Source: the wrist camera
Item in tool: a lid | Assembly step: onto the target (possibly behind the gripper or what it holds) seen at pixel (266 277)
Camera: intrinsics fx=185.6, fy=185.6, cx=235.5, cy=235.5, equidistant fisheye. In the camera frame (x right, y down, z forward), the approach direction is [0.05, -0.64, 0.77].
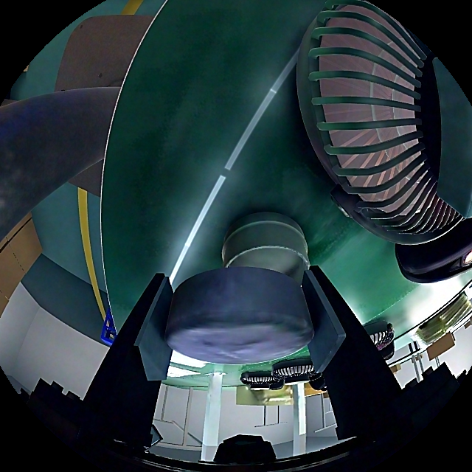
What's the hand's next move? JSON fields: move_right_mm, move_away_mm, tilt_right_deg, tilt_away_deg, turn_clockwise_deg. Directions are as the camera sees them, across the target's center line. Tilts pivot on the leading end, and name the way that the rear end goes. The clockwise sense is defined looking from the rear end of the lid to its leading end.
{"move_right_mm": 15.6, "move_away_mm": 17.1, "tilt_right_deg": -4, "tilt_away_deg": 1, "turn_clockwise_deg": 0}

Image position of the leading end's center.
(238, 310)

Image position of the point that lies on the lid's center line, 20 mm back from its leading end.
(239, 350)

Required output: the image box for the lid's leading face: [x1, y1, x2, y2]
[172, 266, 304, 333]

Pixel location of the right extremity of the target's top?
(310, 275)

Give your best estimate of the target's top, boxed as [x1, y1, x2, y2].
[222, 244, 310, 300]

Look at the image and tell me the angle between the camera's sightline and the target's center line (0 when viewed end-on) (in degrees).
52.5 degrees

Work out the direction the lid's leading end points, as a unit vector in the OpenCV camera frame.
[-0.02, -0.62, 0.78]

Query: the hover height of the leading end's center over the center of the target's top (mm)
33 mm

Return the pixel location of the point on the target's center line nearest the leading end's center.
(269, 323)

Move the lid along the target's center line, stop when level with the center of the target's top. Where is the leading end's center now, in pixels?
(241, 260)

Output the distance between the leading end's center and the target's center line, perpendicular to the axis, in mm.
23 mm
